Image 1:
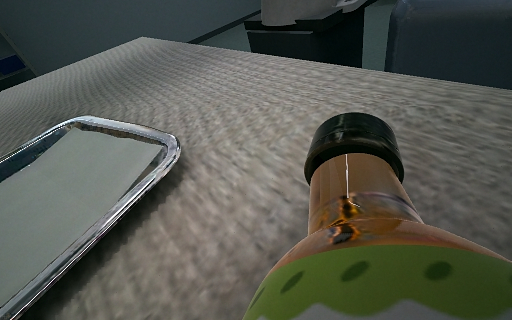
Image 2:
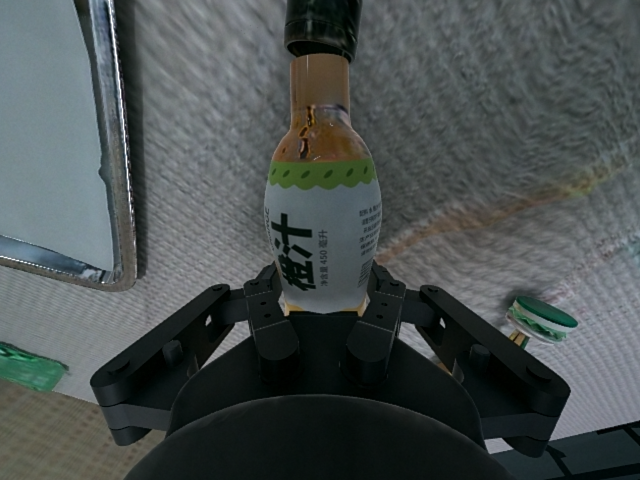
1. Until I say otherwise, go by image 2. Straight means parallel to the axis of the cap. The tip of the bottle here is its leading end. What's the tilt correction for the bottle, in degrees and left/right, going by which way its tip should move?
10° right
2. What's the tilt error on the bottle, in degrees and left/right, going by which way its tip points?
10° left
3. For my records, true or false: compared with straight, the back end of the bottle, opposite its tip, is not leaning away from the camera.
True
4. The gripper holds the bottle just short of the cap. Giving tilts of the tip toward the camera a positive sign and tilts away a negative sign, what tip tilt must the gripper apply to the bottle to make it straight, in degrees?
+2°
